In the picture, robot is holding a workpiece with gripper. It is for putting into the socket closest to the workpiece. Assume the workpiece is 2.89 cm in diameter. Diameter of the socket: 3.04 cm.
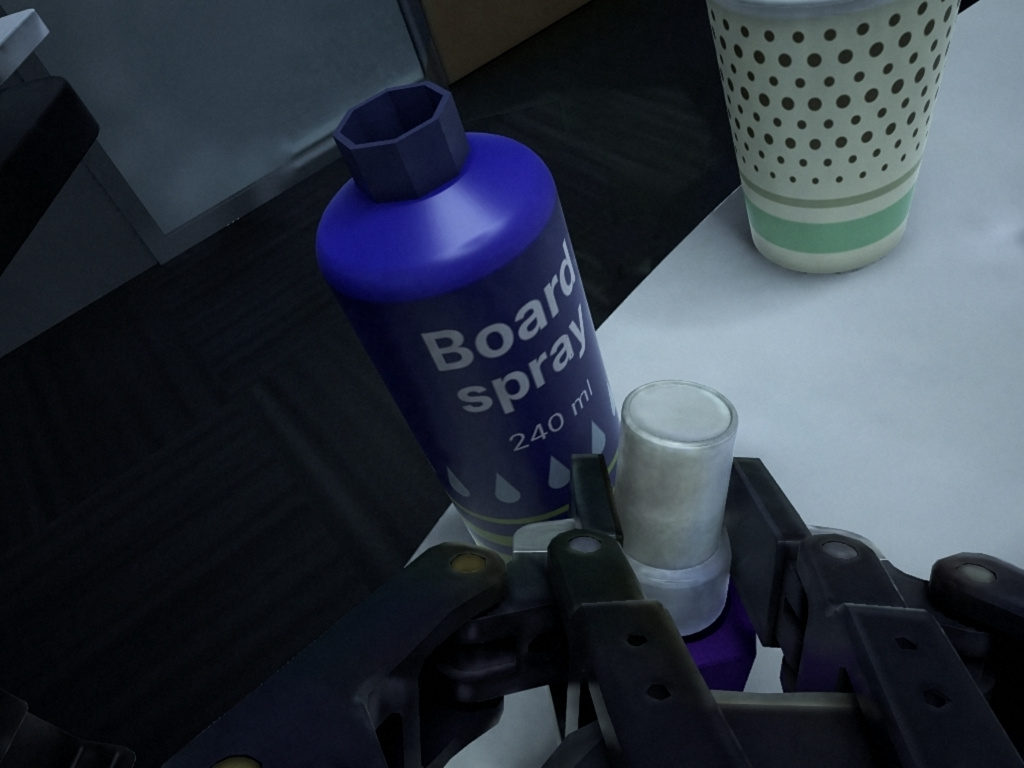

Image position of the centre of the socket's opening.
(661, 586)
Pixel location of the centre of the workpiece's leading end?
(658, 584)
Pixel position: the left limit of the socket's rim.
(594, 567)
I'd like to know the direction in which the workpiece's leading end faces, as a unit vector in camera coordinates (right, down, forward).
[0.01, 0.83, 0.56]
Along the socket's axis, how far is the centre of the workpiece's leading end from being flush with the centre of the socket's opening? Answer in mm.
2.1 mm
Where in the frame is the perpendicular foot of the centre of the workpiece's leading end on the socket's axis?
(662, 580)
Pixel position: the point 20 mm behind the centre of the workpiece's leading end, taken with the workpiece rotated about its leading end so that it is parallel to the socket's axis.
(673, 518)
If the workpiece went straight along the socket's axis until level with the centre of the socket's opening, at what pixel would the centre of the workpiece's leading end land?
(656, 591)
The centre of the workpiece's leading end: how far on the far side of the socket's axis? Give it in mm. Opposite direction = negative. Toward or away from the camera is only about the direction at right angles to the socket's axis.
-1.6
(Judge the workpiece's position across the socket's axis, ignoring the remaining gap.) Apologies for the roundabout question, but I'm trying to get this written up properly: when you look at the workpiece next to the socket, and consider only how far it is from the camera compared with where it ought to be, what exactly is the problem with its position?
It's too close to the camera
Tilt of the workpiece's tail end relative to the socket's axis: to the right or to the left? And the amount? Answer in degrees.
4° left
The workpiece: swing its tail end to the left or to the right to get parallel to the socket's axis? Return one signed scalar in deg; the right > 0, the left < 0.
4
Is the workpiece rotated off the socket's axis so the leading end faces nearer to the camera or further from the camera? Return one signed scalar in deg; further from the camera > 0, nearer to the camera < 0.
0
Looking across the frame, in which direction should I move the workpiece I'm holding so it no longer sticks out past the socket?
To the right.
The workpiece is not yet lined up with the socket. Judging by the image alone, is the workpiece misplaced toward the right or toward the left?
Toward the left
